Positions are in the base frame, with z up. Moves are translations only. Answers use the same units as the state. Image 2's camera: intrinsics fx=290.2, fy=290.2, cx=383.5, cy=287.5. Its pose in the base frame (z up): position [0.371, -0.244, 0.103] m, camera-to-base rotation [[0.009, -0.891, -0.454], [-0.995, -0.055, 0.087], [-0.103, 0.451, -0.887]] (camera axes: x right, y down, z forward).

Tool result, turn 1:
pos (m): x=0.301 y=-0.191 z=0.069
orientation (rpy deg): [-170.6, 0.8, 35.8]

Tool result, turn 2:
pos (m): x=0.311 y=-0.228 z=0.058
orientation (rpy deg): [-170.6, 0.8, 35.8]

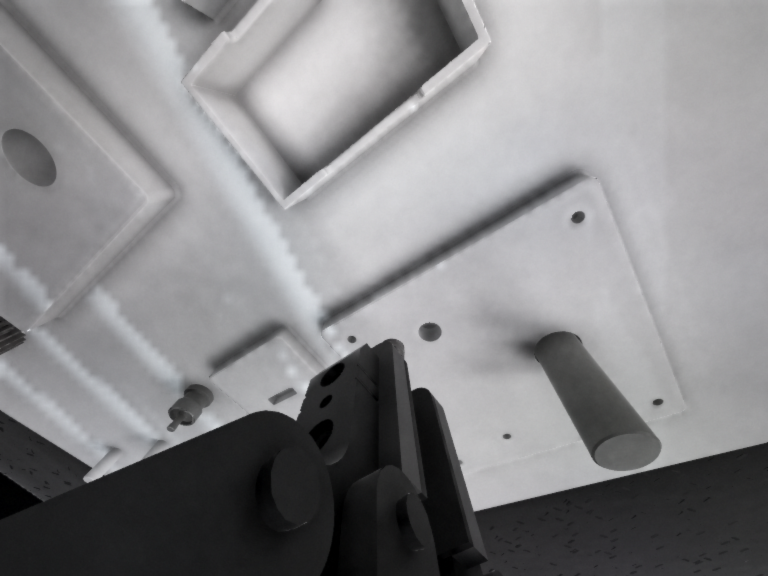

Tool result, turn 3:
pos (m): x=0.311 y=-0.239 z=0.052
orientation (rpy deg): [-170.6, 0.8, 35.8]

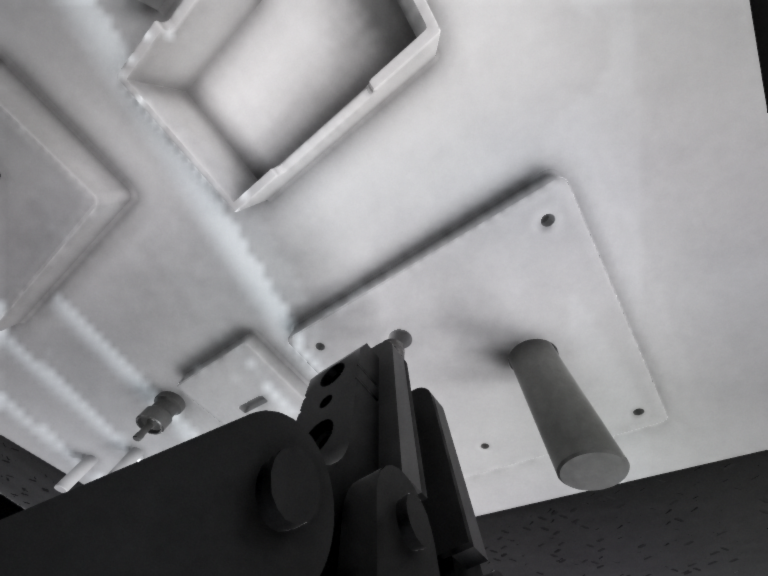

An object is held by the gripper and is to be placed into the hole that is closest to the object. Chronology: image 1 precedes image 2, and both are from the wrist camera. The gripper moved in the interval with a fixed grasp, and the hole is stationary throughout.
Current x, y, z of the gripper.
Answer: x=0.311 y=-0.239 z=0.052
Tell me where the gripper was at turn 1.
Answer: x=0.301 y=-0.191 z=0.069
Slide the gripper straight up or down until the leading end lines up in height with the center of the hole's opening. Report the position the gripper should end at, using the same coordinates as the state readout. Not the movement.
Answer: x=0.311 y=-0.239 z=0.038
